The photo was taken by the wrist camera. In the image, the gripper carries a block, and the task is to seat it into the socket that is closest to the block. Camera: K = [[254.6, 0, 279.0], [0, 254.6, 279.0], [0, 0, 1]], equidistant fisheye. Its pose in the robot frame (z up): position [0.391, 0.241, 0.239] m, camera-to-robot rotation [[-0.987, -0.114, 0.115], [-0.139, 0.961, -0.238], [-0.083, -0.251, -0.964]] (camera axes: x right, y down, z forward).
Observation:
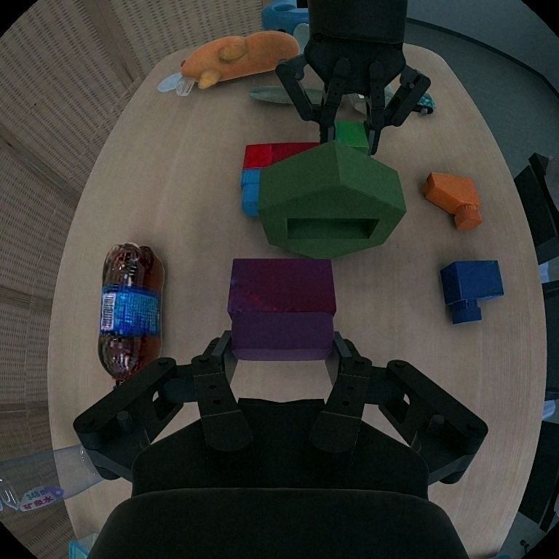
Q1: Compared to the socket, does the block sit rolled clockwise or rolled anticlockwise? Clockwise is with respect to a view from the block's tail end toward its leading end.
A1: clockwise
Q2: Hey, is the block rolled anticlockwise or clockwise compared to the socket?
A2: clockwise
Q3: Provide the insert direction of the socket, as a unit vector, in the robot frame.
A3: [0.12, -0.99, 0.00]
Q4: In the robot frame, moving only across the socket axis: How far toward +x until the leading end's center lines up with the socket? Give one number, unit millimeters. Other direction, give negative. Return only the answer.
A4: -34.4
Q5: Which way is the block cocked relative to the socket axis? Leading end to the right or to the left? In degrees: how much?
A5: left, 3 degrees
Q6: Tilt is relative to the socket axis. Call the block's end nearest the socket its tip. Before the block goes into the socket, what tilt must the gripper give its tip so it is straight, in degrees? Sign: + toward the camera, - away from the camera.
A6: +16°
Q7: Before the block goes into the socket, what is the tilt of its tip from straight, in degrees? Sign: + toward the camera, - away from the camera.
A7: -16°
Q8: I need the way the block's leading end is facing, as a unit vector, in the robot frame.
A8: [0.16, -0.95, -0.28]
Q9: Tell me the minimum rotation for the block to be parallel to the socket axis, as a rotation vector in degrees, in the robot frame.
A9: [-16, -2, -2]
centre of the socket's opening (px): (330, 229)
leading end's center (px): (282, 271)
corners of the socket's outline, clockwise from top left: (283, 218), (380, 218), (368, 239), (287, 239)
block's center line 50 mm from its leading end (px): (282, 343)
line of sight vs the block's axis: 57 degrees
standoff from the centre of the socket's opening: 31.6 mm
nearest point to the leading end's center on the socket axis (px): (333, 271)
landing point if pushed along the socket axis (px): (282, 229)
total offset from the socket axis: 34.7 mm
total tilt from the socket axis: 16 degrees
